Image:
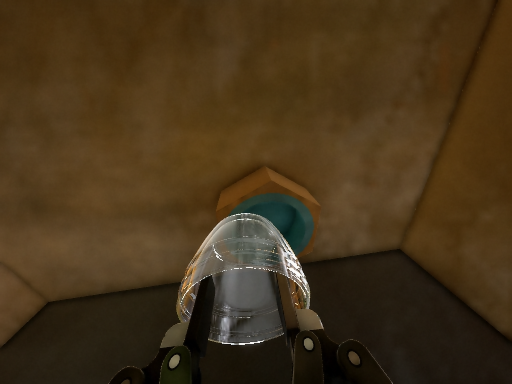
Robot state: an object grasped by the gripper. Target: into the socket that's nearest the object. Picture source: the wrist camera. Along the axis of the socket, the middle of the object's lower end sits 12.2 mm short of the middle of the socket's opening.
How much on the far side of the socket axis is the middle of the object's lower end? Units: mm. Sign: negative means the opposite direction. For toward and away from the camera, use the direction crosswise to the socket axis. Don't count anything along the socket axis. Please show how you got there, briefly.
Leading end at [245, 239], socket at [269, 234]
Gap along the axis ≈ 12.2 mm
Pushed straight in, it lands at [245, 231]
Its miss has a component of 5.7 px towards the camera
Scale that way ≈ 0.73 px/mm
Offset = 5.7 / 0.73 = 7.8 mm
Answer: -7.8
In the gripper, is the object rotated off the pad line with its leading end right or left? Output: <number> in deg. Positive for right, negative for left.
1
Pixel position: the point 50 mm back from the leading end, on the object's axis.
[244, 288]
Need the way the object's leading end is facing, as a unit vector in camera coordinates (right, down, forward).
[-0.05, -0.42, 0.90]
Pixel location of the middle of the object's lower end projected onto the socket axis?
[270, 241]
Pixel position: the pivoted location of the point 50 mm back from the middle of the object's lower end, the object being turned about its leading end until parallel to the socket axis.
[247, 288]
